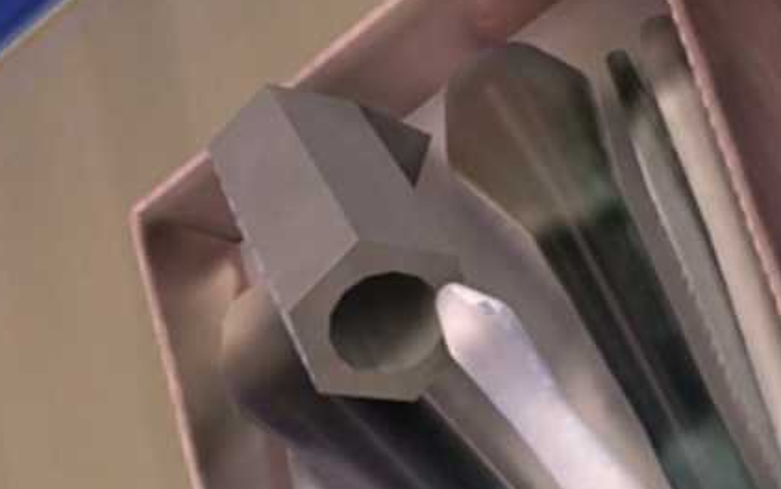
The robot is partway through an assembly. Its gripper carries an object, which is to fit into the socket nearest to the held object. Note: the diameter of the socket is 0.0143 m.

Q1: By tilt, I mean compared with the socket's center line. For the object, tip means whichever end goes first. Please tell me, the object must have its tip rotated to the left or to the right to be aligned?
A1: To the right.

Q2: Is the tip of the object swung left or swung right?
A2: It's swung left.

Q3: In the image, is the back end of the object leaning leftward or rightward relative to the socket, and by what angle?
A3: Rightward, 4°

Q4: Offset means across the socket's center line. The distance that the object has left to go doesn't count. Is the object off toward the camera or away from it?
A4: toward

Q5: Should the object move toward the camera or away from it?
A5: away

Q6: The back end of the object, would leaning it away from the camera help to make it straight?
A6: No

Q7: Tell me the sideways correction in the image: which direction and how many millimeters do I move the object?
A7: Left, 8 mm

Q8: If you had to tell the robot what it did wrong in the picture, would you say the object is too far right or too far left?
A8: I'd say it's too far right.

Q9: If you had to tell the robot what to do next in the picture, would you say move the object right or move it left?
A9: I'd say move it left.
